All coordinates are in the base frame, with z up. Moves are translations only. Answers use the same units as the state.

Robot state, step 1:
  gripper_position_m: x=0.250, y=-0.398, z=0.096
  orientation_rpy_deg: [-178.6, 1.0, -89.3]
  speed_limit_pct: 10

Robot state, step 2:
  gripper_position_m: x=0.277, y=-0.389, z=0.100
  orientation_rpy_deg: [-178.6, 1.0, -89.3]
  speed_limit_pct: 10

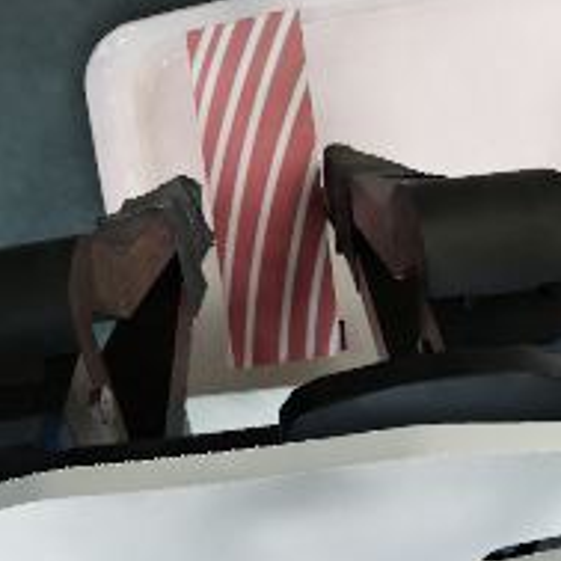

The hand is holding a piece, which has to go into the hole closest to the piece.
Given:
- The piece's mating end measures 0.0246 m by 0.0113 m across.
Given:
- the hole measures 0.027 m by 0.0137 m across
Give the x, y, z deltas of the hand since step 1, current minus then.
x=0.027, y=0.009, z=0.004
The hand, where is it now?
x=0.277, y=-0.389, z=0.100
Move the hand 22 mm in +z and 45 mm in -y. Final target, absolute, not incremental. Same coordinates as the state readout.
x=0.277, y=-0.434, z=0.122
